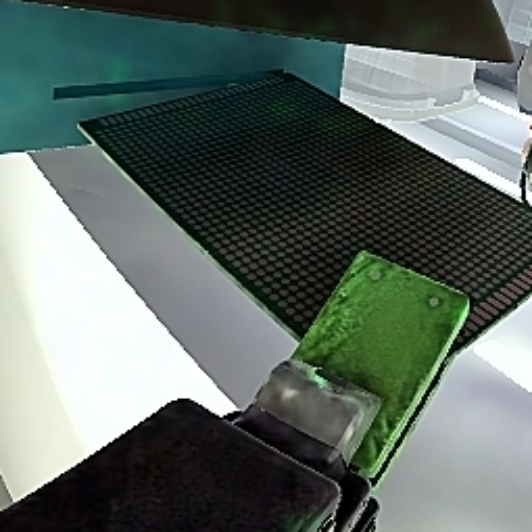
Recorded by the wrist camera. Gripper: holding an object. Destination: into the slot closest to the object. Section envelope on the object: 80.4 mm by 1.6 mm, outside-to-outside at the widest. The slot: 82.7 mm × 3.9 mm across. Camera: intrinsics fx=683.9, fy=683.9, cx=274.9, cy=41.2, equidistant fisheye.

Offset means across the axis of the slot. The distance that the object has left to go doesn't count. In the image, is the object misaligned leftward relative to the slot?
No

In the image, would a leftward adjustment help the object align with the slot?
Yes

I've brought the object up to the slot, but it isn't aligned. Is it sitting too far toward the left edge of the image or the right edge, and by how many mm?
The right edge, 1.5 mm

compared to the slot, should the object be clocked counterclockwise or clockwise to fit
clockwise

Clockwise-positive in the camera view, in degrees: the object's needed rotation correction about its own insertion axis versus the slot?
4°

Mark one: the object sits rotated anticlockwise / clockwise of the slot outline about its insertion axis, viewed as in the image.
anticlockwise

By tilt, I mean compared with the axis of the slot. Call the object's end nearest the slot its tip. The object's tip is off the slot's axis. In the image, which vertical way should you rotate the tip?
Down

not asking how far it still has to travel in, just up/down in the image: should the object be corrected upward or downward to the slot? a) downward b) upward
b

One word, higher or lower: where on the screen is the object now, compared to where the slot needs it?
lower

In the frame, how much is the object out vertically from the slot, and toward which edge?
2.0 mm, toward the bottom edge

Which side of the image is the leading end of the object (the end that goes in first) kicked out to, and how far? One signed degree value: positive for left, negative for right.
8°

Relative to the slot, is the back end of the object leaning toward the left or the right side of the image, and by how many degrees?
Toward the right side, 8 degrees

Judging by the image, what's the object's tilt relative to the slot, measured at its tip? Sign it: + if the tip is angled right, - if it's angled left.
-8°
